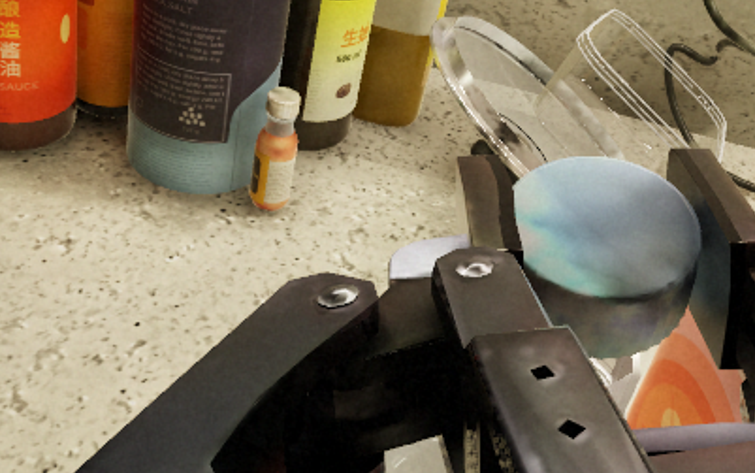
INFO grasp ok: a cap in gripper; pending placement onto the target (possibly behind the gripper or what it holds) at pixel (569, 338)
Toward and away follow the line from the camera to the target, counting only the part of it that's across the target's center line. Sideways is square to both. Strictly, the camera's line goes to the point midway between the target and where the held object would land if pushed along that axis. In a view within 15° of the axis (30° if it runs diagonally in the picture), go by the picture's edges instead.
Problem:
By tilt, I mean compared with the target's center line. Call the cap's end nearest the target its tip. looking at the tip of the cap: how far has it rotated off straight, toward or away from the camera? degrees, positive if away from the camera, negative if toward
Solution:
+12.9°
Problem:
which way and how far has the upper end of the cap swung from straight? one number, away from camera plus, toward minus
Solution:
-12.9°
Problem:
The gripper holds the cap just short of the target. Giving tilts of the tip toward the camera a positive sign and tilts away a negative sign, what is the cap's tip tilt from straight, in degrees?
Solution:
-12.9°
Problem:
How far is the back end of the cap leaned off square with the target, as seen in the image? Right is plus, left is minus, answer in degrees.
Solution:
-7.6°
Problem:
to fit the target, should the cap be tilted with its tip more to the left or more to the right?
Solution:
left
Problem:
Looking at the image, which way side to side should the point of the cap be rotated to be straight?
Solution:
Left
